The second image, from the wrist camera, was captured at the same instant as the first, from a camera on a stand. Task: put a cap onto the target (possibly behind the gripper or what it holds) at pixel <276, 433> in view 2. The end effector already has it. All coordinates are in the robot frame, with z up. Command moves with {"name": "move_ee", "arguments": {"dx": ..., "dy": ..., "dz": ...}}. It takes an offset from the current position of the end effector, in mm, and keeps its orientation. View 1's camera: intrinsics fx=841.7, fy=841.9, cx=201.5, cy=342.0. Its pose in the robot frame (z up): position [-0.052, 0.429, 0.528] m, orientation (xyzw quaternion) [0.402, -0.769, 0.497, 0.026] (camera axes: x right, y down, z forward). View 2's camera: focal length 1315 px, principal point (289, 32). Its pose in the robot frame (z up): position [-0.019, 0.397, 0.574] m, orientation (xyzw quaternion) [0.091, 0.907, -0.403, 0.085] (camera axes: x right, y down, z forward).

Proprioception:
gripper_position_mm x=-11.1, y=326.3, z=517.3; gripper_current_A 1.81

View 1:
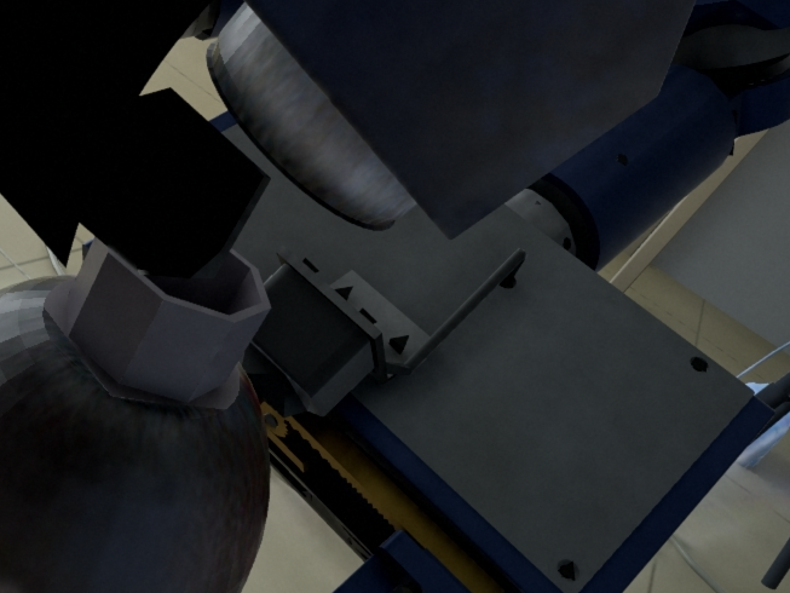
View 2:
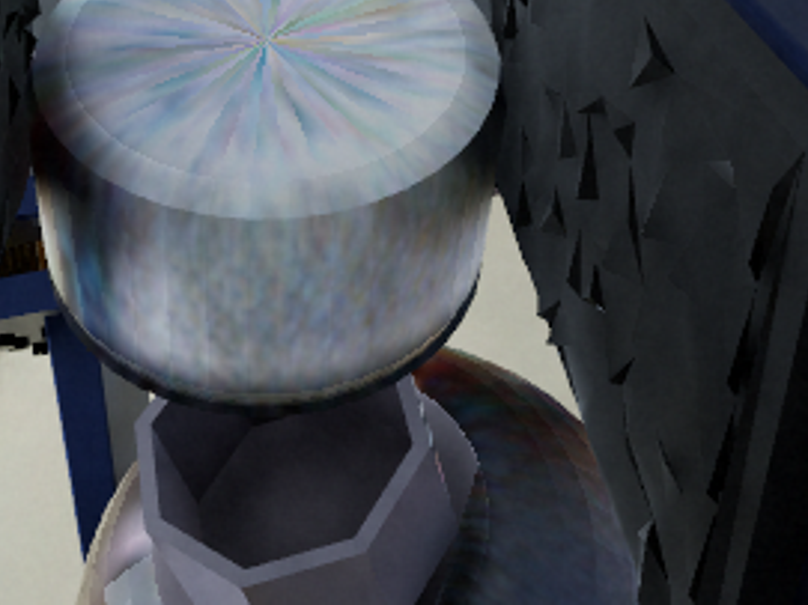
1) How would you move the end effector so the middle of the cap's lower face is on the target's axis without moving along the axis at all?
{"name": "move_ee", "arguments": {"dx": 5.1, "dy": 1.6, "dz": 0.0}}

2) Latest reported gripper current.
1.81 A
